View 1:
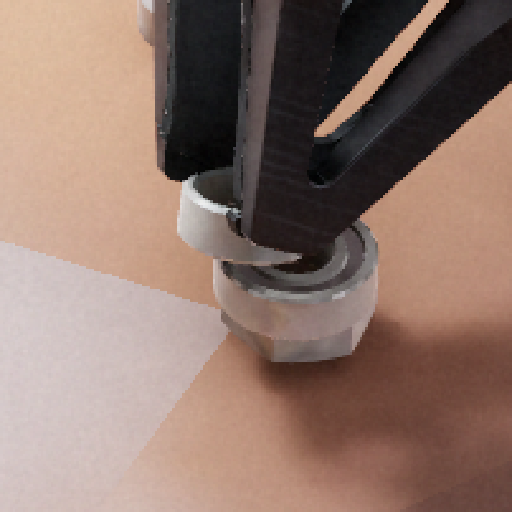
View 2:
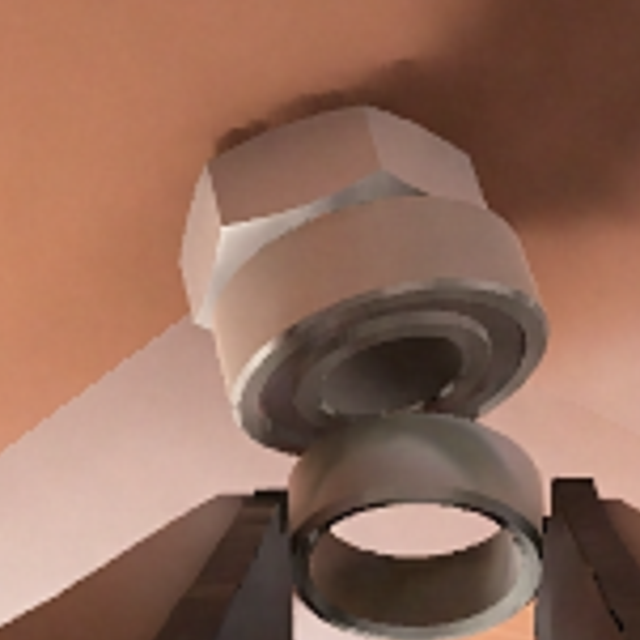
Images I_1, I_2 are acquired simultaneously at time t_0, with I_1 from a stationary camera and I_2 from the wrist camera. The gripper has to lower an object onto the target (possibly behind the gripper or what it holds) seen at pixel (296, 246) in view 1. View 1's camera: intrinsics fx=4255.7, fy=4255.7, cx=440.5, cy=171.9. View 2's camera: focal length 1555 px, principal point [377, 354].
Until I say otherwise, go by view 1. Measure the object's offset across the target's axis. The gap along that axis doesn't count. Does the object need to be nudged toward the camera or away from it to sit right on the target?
Away from it

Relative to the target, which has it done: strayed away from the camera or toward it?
toward

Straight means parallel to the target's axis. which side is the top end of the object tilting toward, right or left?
right

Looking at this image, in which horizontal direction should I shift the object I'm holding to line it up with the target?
To the right.

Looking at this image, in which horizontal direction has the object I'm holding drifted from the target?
To the left.

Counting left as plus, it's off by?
6.9 mm

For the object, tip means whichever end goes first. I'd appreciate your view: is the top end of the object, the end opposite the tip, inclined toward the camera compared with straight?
No
